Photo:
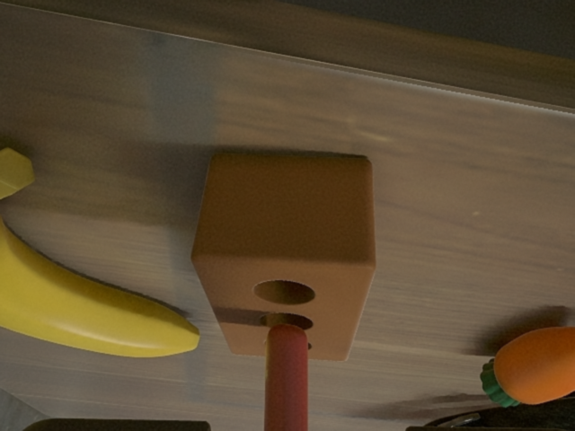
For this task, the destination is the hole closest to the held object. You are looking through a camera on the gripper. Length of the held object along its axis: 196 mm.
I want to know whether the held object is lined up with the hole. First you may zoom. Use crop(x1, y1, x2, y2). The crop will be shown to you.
crop(170, 250, 340, 420)
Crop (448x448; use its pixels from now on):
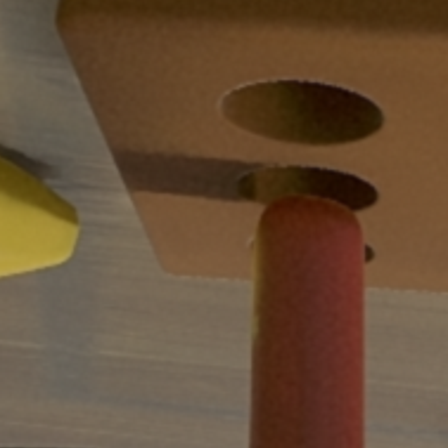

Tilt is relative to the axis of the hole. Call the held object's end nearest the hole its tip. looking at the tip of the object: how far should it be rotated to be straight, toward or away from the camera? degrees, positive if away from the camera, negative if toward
-3°

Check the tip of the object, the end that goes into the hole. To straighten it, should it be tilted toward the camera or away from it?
Toward the camera

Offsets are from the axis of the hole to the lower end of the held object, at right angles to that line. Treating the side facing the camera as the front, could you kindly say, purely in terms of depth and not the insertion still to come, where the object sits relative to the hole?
In front of it

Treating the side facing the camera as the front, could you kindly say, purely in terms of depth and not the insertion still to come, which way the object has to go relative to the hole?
Toward the back
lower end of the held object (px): [309, 202]
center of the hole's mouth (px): [306, 191]
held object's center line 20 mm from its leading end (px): [295, 347]
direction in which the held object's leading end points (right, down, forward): [0.09, -0.80, 0.59]
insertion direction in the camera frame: [0.07, -0.84, 0.54]
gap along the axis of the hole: 2.3 mm
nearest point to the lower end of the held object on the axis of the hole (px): [305, 207]
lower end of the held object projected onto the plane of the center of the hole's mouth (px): [310, 186]
